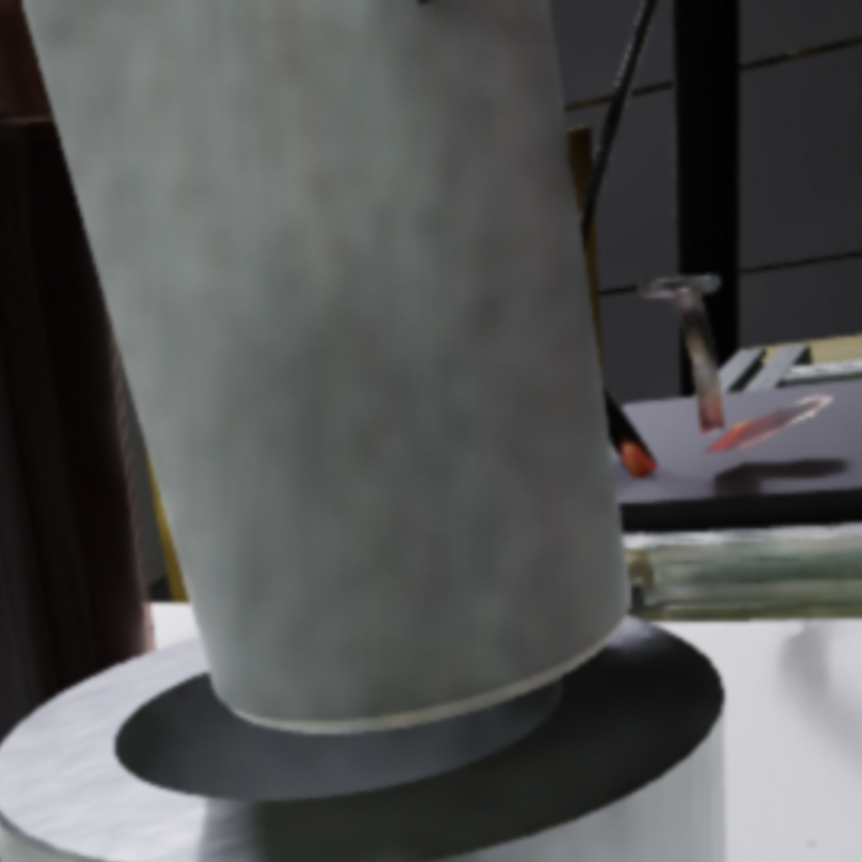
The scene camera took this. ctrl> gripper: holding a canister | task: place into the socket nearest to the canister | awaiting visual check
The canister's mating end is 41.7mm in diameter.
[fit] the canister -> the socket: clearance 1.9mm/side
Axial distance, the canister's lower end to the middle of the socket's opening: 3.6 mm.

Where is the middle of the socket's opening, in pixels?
(329, 707)

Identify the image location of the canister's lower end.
(418, 654)

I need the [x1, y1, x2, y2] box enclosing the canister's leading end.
[226, 580, 629, 743]

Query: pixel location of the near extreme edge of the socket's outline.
(331, 796)

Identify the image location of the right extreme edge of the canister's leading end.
(626, 605)

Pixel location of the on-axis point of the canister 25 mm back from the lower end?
(365, 413)

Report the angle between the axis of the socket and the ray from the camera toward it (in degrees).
70

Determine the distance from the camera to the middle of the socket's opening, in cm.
14.1 cm

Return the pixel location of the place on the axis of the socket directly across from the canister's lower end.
(324, 674)

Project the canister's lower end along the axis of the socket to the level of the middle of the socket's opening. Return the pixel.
(422, 687)

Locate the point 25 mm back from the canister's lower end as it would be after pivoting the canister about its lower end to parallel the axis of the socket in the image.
(392, 406)

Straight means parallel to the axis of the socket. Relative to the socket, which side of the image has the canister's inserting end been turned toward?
Right

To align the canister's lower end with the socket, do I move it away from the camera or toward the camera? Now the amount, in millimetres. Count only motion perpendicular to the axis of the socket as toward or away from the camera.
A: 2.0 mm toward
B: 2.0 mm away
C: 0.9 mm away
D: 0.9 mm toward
A

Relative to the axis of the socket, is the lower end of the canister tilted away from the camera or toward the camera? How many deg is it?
1 degree away

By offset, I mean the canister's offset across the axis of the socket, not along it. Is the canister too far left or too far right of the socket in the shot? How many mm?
Right, 9.6 mm

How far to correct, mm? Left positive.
9.6 mm
